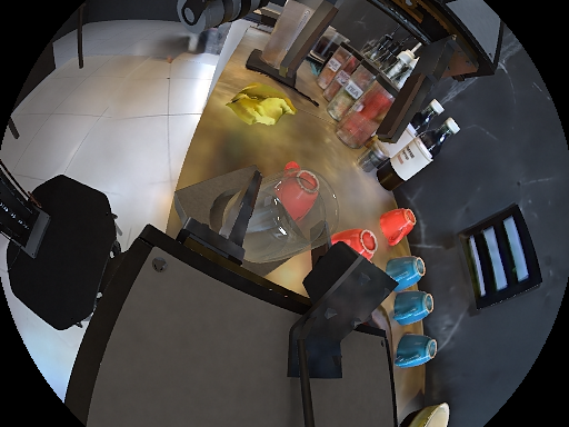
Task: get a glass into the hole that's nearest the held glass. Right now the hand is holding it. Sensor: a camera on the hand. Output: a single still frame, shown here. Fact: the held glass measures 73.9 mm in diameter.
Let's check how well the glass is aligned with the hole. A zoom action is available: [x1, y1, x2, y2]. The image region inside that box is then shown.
[130, 110, 360, 340]
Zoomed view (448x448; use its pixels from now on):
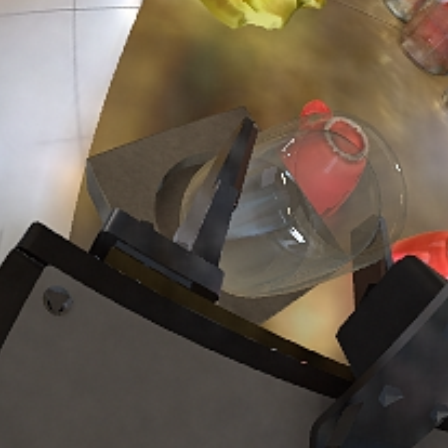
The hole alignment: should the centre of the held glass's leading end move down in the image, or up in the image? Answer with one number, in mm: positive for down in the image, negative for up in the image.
-9.7
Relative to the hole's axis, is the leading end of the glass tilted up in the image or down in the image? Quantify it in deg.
Up, 13°
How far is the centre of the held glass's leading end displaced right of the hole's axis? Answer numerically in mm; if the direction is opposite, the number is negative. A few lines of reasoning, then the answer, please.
Leading end at [251, 222], hole at [225, 211]
Gap along the axis ≈ 12.6 mm
Pushed straight in, it lands at [243, 232]
Its miss has a component of 20.4 px right
Scale that way ≈ 1.84 px/mm
Offset = 20.4 / 1.84 = 11.1 mm
So: 11.1
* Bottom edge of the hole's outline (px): [218, 279]
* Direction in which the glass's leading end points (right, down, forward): [-0.54, 0.21, 0.82]
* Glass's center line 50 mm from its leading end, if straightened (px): [293, 173]
